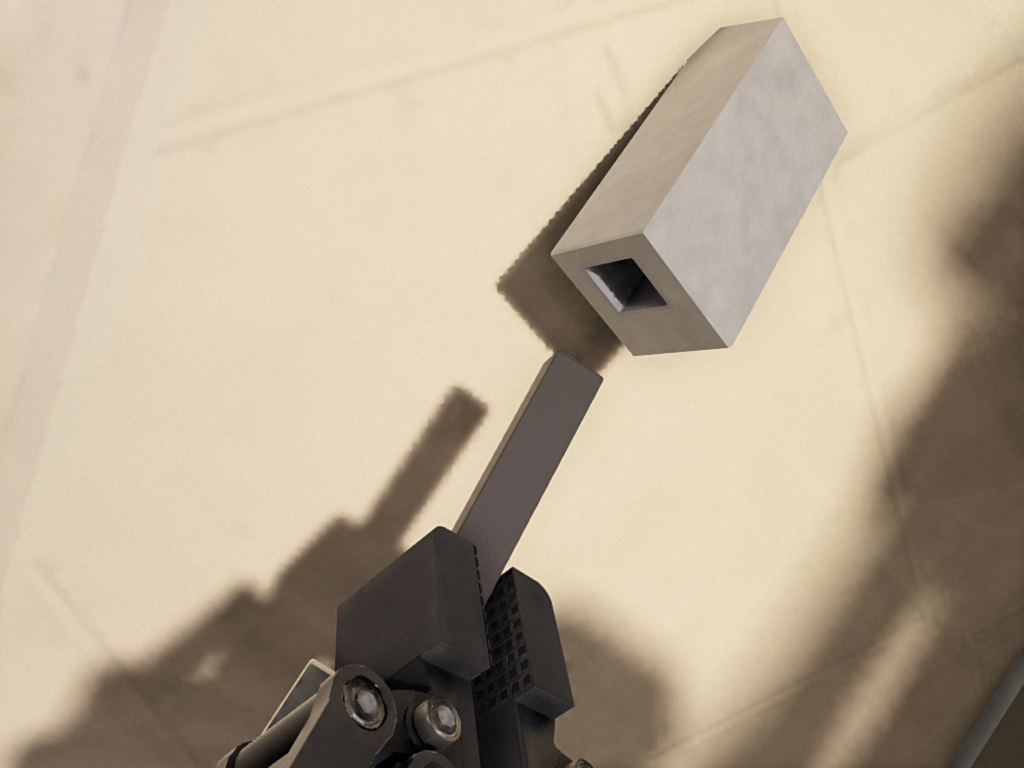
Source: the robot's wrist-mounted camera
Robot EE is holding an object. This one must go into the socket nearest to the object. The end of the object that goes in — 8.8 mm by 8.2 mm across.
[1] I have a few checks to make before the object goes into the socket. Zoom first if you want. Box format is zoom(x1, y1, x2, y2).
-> zoom(370, 170, 760, 560)
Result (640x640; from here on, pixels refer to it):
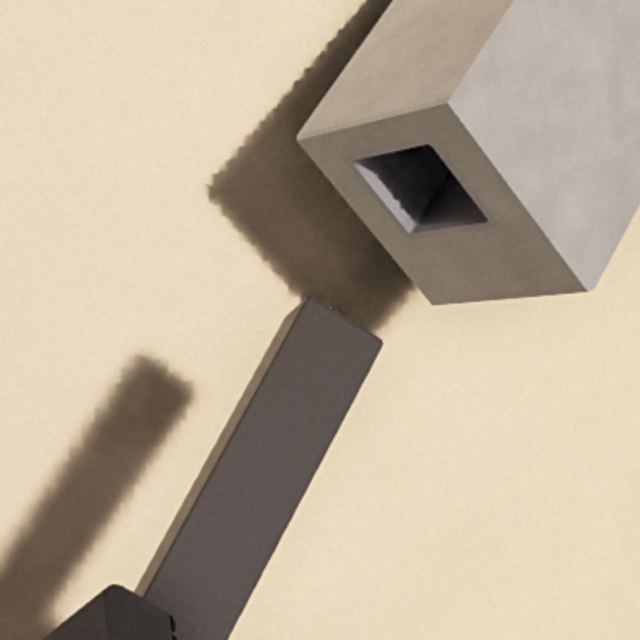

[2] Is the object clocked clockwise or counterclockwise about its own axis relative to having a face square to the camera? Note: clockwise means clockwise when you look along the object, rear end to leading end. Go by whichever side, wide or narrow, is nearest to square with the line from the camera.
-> Clockwise

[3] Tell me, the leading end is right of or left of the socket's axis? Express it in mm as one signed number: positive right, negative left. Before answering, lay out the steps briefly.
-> Leading end at (335, 326), socket at (419, 190)
Gap along the axis ≈ 16.8 mm
Pushed straight in, it lands at (421, 191)
Its miss has a component of 2.3 px right
Scale that way ≈ 10.8 px/mm
Offset = 2.3 / 10.8 = 0.2 mm
So: 0.2

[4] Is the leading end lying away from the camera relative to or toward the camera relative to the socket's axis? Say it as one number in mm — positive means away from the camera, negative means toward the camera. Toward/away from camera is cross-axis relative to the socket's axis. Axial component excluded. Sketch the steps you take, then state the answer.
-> Leading end at (335, 326), socket at (419, 190)
Gap along the axis ≈ 16.8 mm
Pushed straight in, it lands at (421, 191)
Its miss has a component of 1.3 px toward the camera
Scale that way ≈ 6.21 px/mm
Offset = 1.3 / 6.21 = 0.2 mm
So: -0.2

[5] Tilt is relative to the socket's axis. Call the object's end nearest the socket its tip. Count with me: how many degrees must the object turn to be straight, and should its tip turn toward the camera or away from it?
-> 11 degrees, away from the camera.

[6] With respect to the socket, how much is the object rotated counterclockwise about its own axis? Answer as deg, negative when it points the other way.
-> 26

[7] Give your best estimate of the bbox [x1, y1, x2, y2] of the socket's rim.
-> [350, 143, 489, 233]

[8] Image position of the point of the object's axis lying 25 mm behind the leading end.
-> (194, 577)

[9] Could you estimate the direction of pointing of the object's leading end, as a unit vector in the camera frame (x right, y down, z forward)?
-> [0.49, -0.84, 0.24]

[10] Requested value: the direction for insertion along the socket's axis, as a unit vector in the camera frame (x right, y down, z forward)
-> [0.51, -0.75, 0.42]

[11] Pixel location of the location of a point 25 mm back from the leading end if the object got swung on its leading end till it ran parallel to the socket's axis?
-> (185, 559)

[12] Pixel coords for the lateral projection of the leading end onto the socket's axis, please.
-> (332, 326)
